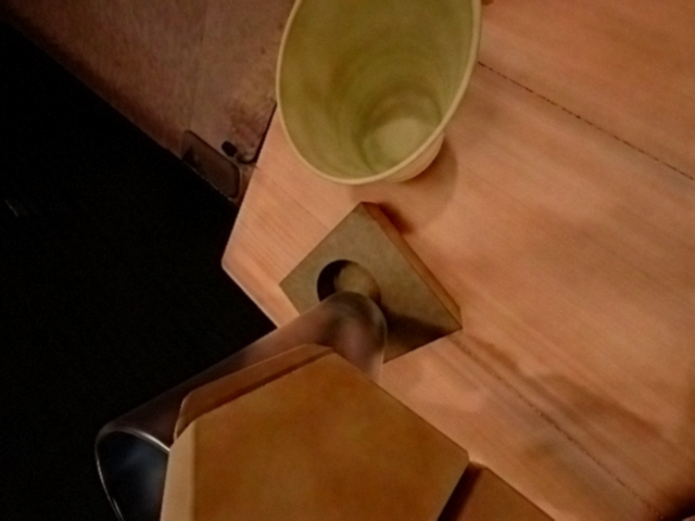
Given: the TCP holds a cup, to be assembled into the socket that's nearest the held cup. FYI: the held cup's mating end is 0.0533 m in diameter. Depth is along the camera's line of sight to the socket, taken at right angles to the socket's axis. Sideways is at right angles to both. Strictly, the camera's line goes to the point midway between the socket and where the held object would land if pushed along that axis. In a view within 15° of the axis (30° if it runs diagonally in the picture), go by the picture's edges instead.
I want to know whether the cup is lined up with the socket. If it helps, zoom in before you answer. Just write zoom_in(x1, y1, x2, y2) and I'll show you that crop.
zoom_in(280, 210, 470, 400)
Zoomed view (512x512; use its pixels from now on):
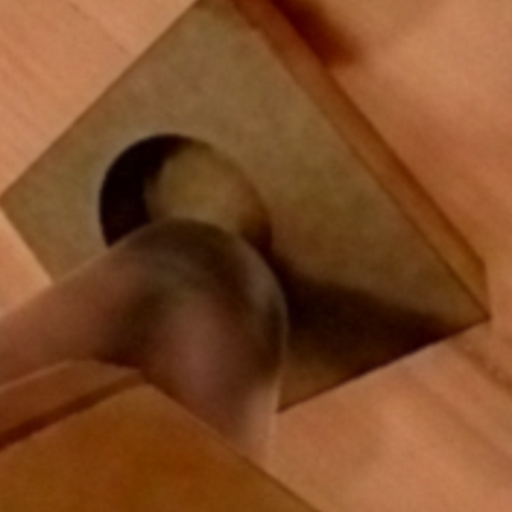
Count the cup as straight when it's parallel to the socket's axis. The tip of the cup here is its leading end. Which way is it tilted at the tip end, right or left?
left
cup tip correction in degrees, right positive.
4
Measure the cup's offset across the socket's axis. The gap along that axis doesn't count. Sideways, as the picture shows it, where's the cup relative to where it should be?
Too far right
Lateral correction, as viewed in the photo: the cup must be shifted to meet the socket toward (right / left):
Left
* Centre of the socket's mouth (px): [179, 227]
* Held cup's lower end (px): [195, 302]
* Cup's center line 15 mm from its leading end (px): [174, 334]
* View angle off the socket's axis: 34°
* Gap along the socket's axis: 20 mm
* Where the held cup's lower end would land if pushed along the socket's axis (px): [223, 268]
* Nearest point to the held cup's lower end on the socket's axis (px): [146, 254]
